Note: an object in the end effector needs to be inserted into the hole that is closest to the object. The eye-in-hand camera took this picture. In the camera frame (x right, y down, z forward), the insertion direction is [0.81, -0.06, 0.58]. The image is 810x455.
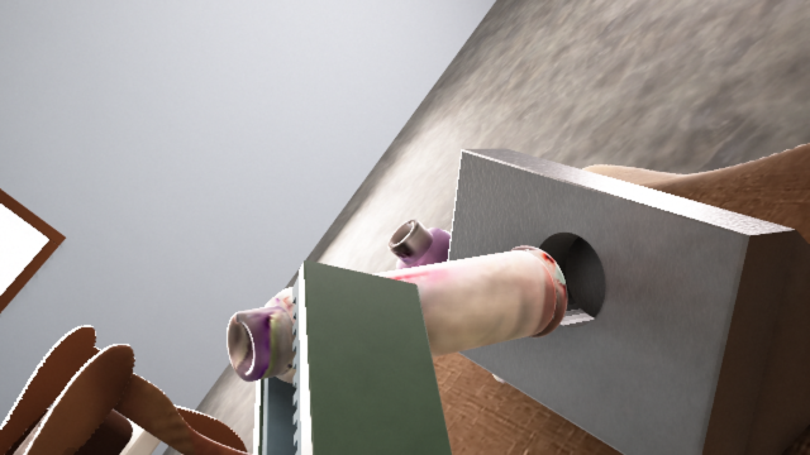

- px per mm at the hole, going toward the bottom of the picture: 3.8
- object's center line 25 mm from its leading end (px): [457, 303]
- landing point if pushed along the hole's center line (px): [570, 285]
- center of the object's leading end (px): [532, 290]
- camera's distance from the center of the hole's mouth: 21.8 cm

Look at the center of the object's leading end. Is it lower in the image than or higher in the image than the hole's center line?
lower

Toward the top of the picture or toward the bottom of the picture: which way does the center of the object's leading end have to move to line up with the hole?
up
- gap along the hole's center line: 14 mm

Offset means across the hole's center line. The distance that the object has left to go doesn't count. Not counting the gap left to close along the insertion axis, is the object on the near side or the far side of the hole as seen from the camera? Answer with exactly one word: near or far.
near
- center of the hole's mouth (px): [567, 279]

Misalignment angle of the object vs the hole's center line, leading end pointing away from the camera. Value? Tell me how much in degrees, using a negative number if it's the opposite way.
1
